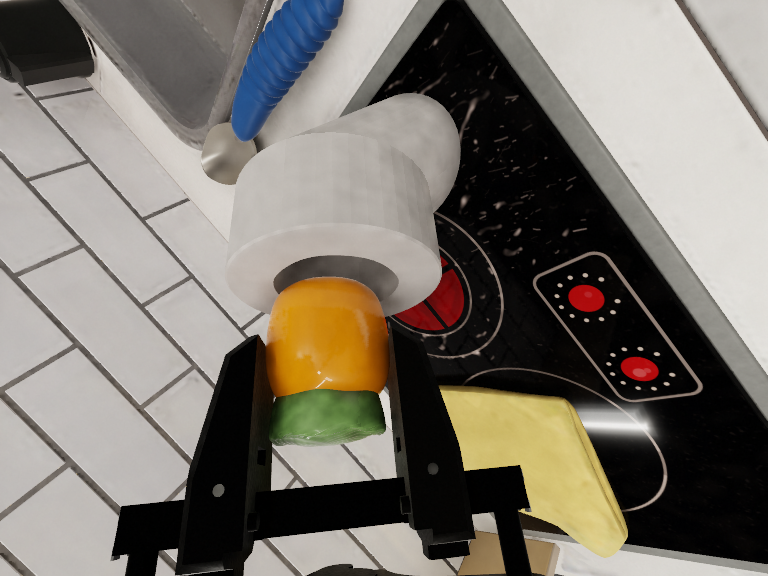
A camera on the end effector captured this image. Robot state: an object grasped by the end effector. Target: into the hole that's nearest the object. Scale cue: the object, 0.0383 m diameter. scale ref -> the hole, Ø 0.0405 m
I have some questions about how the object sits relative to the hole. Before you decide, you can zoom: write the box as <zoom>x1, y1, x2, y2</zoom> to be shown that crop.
<zoom>200, 190, 470, 460</zoom>
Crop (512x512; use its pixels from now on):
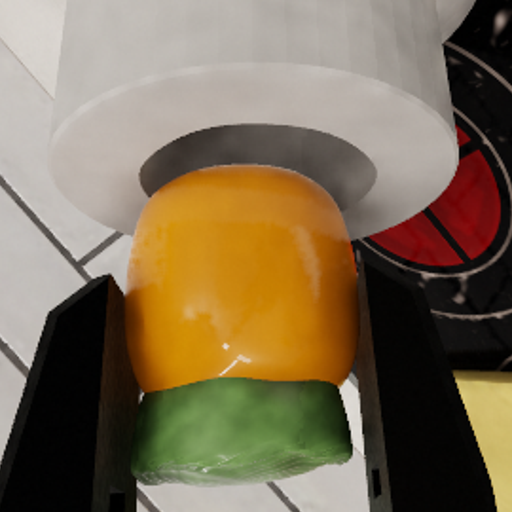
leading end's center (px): (243, 195)
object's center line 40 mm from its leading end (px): (245, 429)
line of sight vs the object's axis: 66 degrees
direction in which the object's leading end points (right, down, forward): [-0.06, -0.91, 0.41]
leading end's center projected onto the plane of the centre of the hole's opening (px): (243, 193)
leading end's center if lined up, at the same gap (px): (260, 185)
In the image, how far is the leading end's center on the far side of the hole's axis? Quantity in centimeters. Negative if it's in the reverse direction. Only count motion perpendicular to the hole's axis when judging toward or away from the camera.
0.4
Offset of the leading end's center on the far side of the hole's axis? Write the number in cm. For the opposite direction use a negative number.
0.4
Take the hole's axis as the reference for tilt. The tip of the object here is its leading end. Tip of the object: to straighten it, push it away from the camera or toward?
Away
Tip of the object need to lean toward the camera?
No
